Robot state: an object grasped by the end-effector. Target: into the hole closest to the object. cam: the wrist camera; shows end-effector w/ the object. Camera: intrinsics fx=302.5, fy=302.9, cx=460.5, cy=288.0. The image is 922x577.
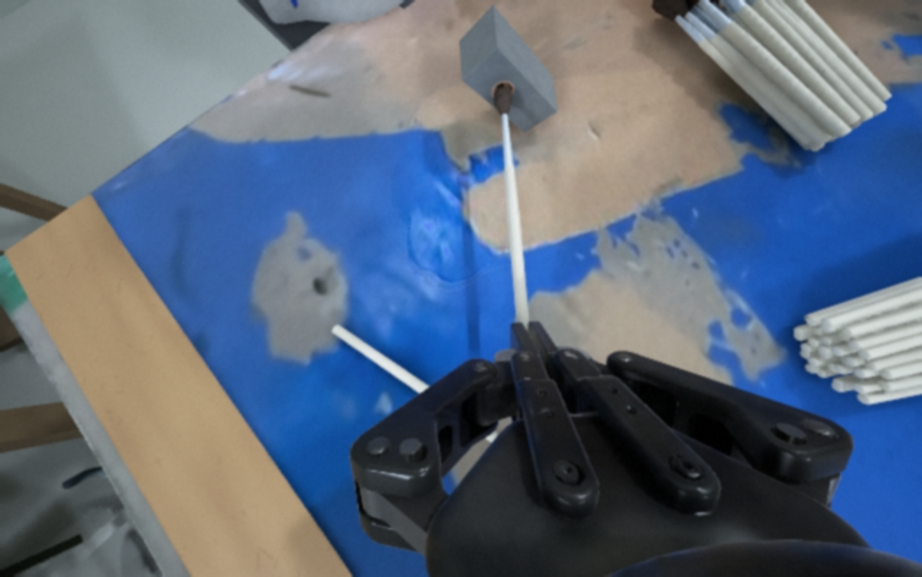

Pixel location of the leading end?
[502, 89]
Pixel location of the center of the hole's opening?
[502, 91]
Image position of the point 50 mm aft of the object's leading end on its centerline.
[508, 156]
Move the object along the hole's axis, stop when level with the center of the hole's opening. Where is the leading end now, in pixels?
[501, 86]
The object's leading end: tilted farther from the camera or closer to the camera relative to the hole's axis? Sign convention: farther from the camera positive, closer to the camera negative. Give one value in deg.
-0.1
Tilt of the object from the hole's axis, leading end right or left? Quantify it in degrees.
right, 0.3°
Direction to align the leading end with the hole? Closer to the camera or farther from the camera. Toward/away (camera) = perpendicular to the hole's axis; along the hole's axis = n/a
farther
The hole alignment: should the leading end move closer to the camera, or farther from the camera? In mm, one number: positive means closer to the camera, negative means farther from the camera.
-4
